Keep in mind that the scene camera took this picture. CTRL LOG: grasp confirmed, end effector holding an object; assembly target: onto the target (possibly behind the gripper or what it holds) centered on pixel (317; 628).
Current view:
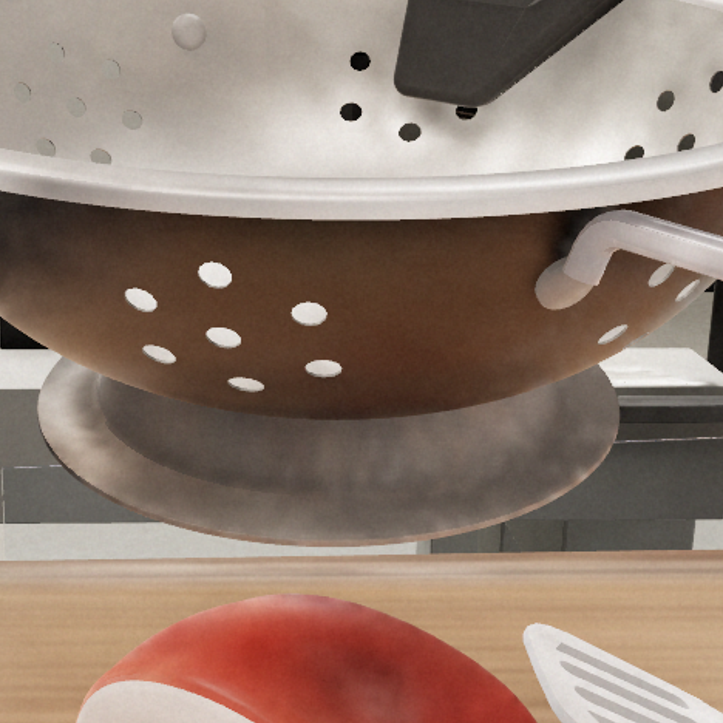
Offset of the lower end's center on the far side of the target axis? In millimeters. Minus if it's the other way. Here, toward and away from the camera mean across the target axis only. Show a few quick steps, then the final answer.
Lower end at (324, 395), target at (317, 628)
Gap along the axis ≈ 28.4 mm
Pushed straight on, it lands at (318, 638)
Its miss has a component of 9.6 px towards the camera
Scale that way ≈ 4.06 px/mm
Offset = 9.6 / 4.06 = 2.4 mm
Final answer: -2.4
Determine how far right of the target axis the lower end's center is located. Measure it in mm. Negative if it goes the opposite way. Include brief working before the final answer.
Lower end at (324, 395), target at (317, 628)
Gap along the axis ≈ 28.4 mm
Pushed straight on, it lands at (318, 638)
Its miss has a component of 1.2 px right
Scale that way ≈ 8.9 px/mm
Offset = 1.2 / 8.9 = 0.1 mm
Final answer: 0.1
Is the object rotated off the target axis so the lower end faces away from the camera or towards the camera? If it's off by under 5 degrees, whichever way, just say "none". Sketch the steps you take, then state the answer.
If it were straight, the object would be seen about 73° from end-on
It's seen about 64° from end-on
Its tail end leans 73 - 64 = 9° towards the camera, so its lower end points away from the camera
Final answer: away
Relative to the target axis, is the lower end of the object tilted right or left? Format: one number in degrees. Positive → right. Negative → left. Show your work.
Lower end at (324, 395)
30 mm back along its center line: (329, 116)
If it were straight, that would be at (331, 107)
The difference has a component of 1.6 px left
At about 10.23 px/mm, that's 1.6 / 10.23 = 0.2 mm
Its tail end leans asin(0.2 / 30) = 0° that way
Final answer: 0
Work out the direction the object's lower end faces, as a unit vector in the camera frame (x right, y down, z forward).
[0.01, 0.90, 0.44]
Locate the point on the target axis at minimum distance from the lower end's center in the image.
(323, 389)
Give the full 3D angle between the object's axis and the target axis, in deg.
9
